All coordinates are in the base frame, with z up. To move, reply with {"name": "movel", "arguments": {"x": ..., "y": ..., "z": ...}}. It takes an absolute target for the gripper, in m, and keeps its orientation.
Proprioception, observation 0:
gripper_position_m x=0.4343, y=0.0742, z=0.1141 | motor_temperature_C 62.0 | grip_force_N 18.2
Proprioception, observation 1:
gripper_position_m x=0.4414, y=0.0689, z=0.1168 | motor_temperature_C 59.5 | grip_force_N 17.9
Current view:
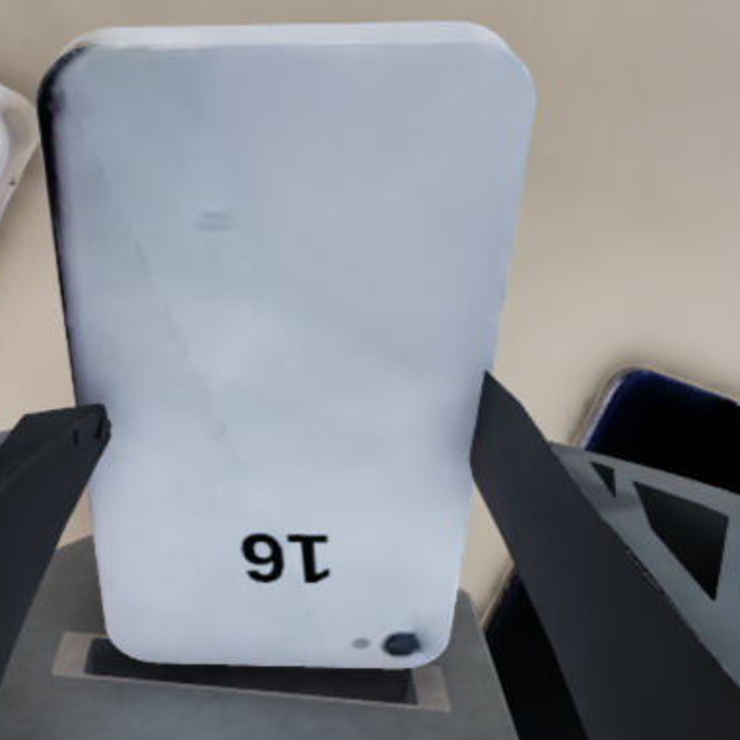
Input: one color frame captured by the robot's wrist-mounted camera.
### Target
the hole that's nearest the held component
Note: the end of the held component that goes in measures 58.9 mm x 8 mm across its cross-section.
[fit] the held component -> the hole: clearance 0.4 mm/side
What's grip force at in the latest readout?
17.9 N

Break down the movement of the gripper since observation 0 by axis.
x=0.0071, y=-0.0053, z=0.0027

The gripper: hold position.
{"name": "movel", "arguments": {"x": 0.4414, "y": 0.0689, "z": 0.1168}}
